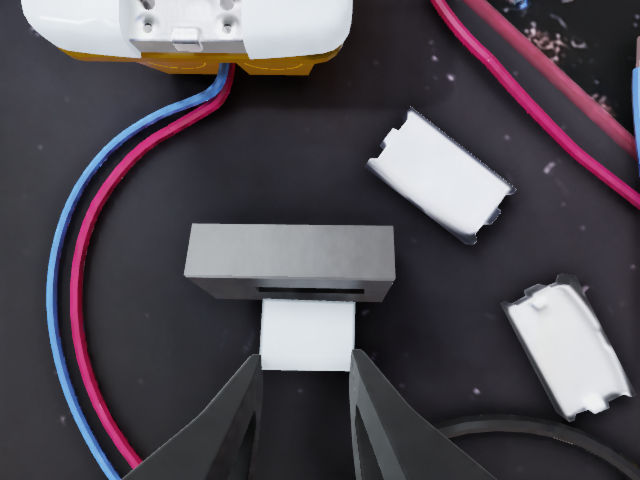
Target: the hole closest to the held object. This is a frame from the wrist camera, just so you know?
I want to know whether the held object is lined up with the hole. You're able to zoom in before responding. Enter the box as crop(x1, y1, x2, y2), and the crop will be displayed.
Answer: crop(210, 190, 440, 420)
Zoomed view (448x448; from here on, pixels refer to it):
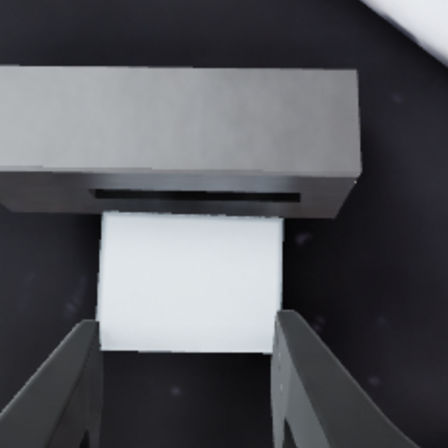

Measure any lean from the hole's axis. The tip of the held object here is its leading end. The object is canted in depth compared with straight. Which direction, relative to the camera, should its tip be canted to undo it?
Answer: Away from the camera

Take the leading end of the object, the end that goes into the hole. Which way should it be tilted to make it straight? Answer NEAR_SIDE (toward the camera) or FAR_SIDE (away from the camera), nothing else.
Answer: FAR_SIDE

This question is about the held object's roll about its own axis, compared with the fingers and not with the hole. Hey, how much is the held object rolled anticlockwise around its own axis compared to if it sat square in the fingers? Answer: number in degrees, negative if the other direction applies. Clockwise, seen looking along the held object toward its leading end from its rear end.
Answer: -4.8

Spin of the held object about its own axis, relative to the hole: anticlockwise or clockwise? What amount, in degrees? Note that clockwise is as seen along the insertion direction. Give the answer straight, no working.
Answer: clockwise, 9.3 degrees

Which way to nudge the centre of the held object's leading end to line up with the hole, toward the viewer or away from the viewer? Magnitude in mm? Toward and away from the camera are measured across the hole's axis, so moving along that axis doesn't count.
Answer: toward, 6.0 mm

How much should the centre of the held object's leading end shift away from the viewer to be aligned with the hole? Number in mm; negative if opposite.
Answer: -6.0

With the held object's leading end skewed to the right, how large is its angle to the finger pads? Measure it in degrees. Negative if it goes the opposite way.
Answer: +1.4

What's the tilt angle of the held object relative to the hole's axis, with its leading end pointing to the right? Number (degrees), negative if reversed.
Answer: +0.1

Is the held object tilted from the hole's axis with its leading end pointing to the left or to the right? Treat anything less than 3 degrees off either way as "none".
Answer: none

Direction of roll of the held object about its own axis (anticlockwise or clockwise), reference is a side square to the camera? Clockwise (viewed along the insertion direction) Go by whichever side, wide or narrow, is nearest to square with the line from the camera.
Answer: clockwise
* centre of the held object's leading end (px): (193, 214)
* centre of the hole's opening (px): (195, 195)
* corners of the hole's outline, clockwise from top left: (86, 188), (303, 192), (300, 202), (94, 198)
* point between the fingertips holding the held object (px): (187, 348)
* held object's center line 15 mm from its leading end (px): (189, 315)
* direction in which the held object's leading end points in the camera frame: [0.04, -0.99, 0.14]
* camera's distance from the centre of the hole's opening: 10.7 cm
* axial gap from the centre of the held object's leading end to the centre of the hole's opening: 1.6 mm
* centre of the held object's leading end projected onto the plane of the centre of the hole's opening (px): (193, 204)
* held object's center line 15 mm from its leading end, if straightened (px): (189, 316)
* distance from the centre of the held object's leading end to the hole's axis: 6.0 mm
